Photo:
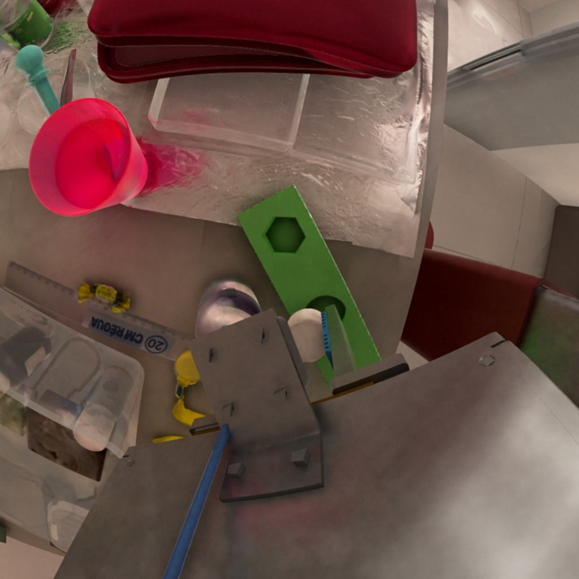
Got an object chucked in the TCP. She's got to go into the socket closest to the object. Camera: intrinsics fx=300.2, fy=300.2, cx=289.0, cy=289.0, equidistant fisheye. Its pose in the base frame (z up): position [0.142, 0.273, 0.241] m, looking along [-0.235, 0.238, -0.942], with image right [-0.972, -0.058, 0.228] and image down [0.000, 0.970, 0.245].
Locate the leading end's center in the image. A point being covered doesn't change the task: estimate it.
[307, 328]
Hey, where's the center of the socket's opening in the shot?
[325, 316]
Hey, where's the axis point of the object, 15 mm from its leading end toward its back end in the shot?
[306, 337]
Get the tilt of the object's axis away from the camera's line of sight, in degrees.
20
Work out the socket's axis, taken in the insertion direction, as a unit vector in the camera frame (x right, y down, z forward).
[0.11, -0.23, 0.97]
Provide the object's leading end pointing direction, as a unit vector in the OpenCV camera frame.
[0.12, -0.20, 0.97]
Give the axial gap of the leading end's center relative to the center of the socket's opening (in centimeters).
2.32
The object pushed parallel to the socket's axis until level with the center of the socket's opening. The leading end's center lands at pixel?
[309, 317]
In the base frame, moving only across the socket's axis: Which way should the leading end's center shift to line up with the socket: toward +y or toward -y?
-y
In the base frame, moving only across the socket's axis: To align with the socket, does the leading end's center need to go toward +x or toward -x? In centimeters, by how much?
1.05 cm -x
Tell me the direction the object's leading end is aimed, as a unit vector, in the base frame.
[-0.35, 0.03, -0.94]
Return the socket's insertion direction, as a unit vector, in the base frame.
[-0.33, 0.00, -0.94]
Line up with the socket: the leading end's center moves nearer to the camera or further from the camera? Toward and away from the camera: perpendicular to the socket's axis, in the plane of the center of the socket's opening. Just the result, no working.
Nearer
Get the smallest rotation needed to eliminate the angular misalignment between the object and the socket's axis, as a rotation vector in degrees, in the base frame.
[-1, -1, 1]
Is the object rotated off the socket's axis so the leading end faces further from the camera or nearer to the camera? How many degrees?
2° further
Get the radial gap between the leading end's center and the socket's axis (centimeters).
1.12
